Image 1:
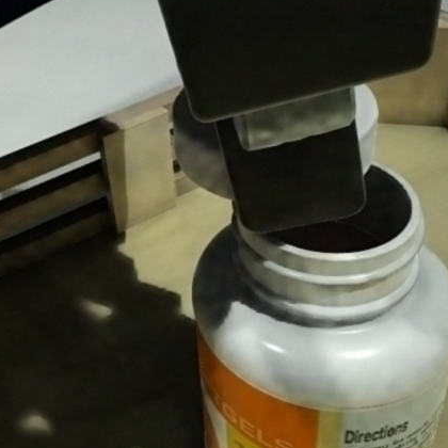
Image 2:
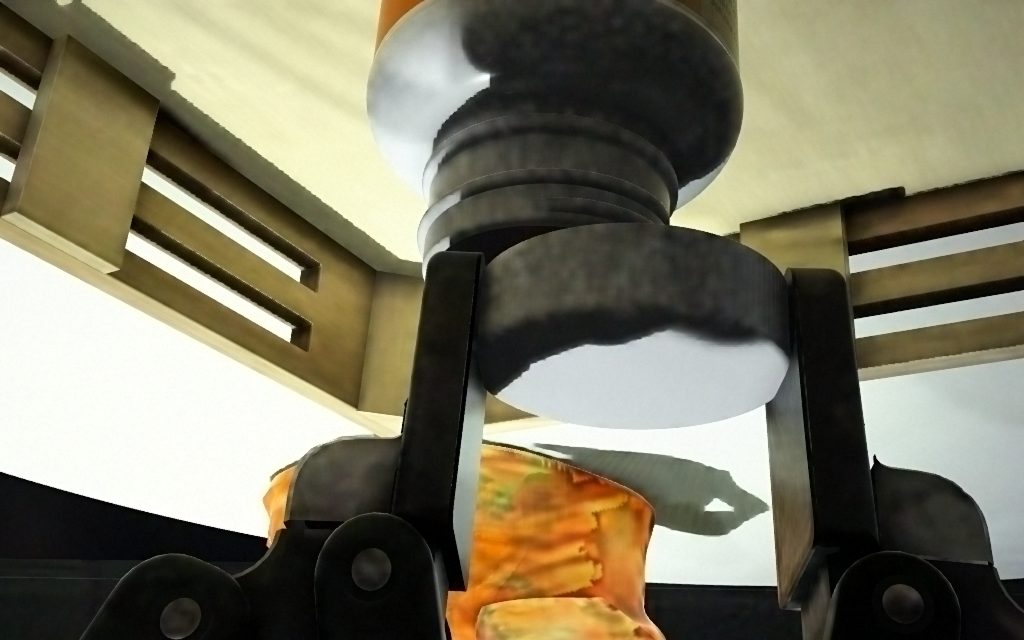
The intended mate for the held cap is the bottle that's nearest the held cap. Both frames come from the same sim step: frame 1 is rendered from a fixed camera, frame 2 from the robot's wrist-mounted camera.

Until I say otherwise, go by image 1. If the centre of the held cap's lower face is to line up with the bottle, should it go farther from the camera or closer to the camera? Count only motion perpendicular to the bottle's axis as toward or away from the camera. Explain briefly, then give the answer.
Image 1: leading end at (269, 145), bottle at (324, 198)
Image 2: leading end at (630, 300), bottle at (545, 282)
Let g be the gap along the axis, d the offset away from image 1's camera, and s the offset to the right in image 1
s ≈ -11.2 mm
In image 1 it looks 10.5 mm out along the axis: 0.77 g + 0.63 d + 0.03 s = 10.5
In image 2 it looks 11.3 mm across the axis (right is positive): 0.98 d - 0.21 s = 11.3
Solving: g = 6.6 mm, d = 9.1 mm
So: Closer
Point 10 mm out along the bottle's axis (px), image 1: (327, 159)
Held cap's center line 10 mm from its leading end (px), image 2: (629, 370)
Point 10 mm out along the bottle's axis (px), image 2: (541, 347)
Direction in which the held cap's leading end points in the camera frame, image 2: [0.06, -0.90, 0.42]
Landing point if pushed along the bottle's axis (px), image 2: (630, 256)
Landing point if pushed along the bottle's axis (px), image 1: (269, 169)
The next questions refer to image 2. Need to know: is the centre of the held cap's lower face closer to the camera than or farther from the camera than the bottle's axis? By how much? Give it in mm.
8.5 mm closer
